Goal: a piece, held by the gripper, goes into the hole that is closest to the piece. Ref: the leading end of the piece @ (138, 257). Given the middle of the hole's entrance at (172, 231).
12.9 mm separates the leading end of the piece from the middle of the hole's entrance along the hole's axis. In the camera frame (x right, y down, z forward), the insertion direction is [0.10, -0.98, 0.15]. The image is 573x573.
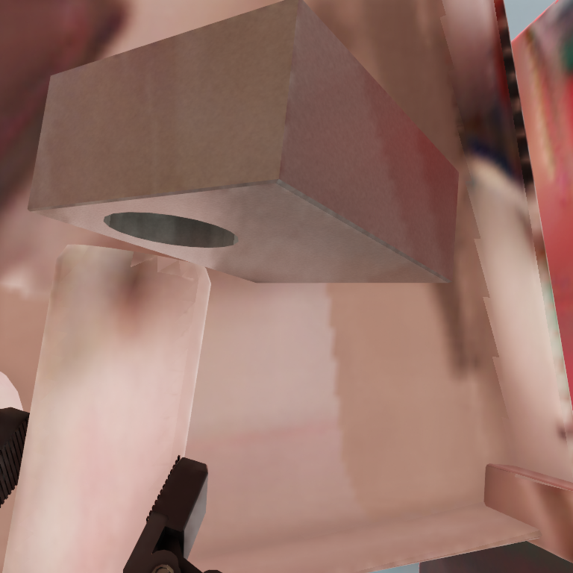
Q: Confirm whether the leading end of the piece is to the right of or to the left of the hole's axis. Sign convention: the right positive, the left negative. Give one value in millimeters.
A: -8.3

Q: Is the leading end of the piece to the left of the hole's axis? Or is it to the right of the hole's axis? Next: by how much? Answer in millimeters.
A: 8.3 mm left

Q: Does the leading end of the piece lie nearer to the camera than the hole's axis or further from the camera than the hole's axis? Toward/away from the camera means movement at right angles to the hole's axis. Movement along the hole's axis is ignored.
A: nearer

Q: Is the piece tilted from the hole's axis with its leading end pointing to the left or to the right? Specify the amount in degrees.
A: 1 deg right

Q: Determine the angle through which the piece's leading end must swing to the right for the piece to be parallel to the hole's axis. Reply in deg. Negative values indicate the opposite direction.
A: -1

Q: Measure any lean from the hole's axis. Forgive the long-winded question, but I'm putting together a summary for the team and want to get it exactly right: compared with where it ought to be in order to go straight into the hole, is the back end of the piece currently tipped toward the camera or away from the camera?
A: Away

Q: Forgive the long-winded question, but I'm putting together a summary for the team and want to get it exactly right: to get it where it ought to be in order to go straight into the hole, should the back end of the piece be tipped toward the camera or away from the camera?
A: Toward

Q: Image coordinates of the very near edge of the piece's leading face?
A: (137, 251)

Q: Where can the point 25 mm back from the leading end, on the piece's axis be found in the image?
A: (123, 351)

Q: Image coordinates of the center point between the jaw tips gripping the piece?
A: (106, 451)

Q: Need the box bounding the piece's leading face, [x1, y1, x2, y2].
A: [64, 243, 208, 269]

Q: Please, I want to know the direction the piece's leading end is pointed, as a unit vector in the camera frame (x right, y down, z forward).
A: [0.14, -0.99, 0.06]

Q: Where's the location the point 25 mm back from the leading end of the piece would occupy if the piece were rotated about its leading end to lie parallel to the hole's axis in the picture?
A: (124, 352)

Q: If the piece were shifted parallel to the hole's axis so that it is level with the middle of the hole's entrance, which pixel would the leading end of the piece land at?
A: (145, 210)
